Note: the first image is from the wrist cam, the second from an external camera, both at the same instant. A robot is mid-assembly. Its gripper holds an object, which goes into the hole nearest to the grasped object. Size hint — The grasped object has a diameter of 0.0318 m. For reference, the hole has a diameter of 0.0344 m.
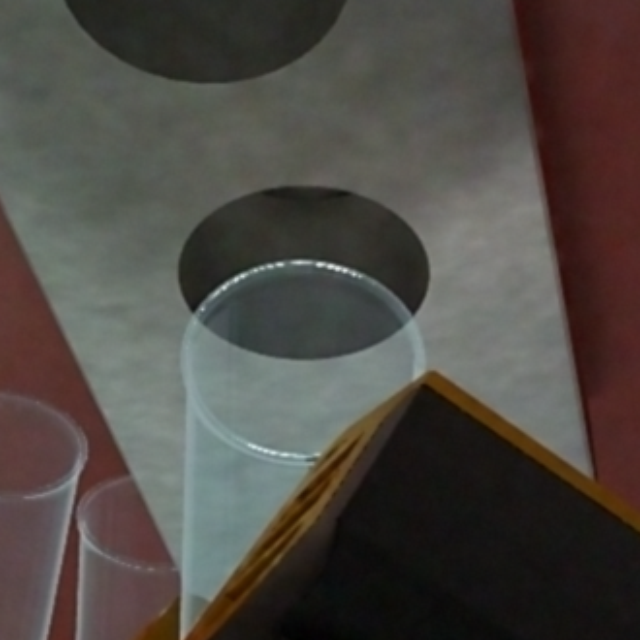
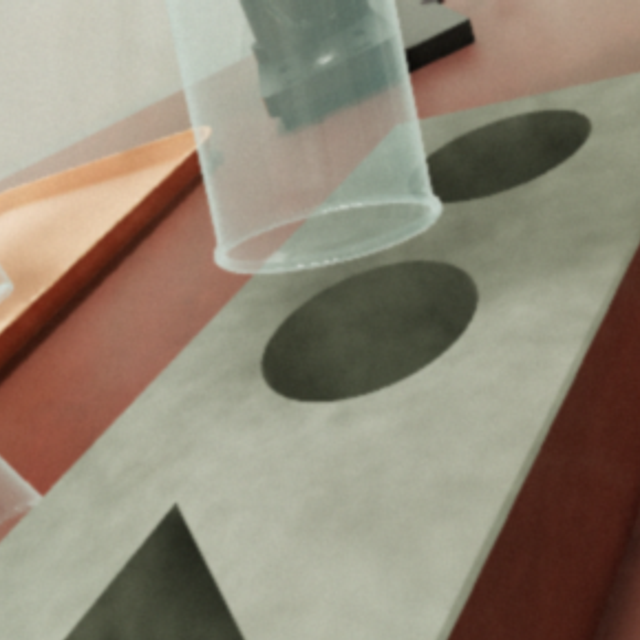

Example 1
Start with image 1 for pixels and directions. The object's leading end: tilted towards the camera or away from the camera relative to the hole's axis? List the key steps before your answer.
If it were straight, the object would be seen about 49° from end-on
It's seen about 35° from end-on
Its rear end leans 49 - 35 = 14° towards the camera, so its leading end points away from the camera
Answer: away
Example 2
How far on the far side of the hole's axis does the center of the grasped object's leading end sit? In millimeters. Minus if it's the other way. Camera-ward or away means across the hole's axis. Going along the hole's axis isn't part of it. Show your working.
Image 1: leading end at (303, 362), hole at (303, 277)
Image 2: leading end at (326, 235), hole at (364, 325)
Let g be the gap along the axis, d the offset away from image 1's camera, and s the offset to the right in image 1
s ≈ 0.0 mm
In image 1 it looks 11.1 mm out along the axis: 0.72 g + 0.69 d = 11.1
In image 2 it looks 13.5 mm out along the axis: 0.87 g - 0.29 d - 0.41 s = 13.5
Solving: g = 15.5 mm, d = -0.1 mm
Answer: -0.1
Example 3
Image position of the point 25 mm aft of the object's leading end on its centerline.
(298, 481)
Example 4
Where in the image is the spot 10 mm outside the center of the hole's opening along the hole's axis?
(303, 331)
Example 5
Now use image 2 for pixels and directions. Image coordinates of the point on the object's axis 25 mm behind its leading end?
(285, 34)
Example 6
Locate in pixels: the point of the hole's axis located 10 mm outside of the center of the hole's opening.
(340, 269)
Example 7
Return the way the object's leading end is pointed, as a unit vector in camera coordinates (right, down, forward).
[0.22, 0.86, 0.45]
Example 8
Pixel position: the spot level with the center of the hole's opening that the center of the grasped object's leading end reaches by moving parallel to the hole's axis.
(365, 324)
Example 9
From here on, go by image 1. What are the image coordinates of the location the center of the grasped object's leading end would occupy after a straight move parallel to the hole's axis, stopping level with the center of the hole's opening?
(303, 276)
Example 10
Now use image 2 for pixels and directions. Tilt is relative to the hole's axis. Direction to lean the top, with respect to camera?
Toward the camera.
